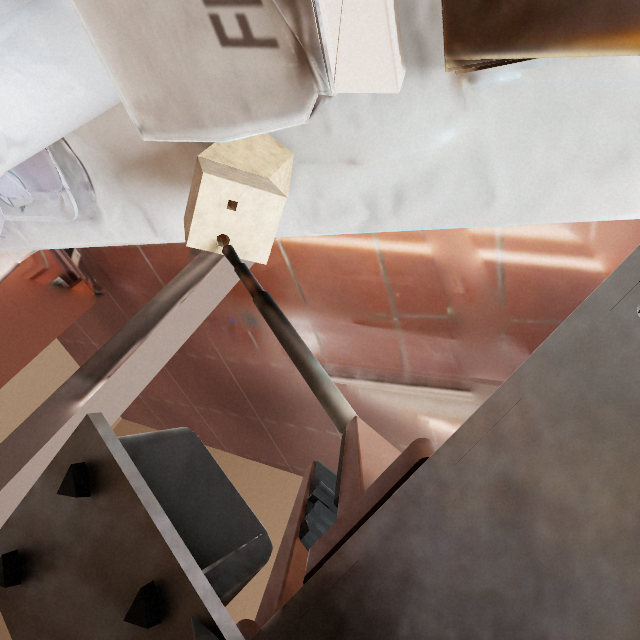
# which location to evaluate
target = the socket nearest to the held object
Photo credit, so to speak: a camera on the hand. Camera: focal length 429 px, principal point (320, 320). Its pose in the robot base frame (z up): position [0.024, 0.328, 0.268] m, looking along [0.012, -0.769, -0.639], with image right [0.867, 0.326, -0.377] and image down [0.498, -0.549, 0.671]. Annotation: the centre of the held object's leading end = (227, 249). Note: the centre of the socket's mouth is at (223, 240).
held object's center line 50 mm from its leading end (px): (264, 302)
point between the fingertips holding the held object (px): (364, 473)
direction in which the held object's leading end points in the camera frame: [-0.48, -0.59, 0.65]
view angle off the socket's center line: 19 degrees
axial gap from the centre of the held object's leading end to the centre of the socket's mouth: 10.6 mm
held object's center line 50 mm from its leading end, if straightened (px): (239, 287)
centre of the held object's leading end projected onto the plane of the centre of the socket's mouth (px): (225, 242)
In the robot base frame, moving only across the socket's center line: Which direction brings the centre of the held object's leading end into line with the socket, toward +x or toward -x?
-x
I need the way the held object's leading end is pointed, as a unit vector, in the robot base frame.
[-0.70, -0.33, -0.63]
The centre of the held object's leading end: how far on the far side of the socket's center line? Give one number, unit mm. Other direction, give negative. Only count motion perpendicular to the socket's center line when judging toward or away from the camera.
1.7
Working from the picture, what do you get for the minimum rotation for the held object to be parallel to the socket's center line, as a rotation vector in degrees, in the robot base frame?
[-3, -13, 10]
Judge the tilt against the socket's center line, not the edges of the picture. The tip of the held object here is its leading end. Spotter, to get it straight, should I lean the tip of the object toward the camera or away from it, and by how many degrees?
Away from the camera, 14°
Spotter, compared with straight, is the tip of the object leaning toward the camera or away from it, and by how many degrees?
Toward the camera, 14°
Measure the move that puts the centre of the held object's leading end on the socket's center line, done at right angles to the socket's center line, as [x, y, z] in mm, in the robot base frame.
[-1.5, 1.1, 0.2]
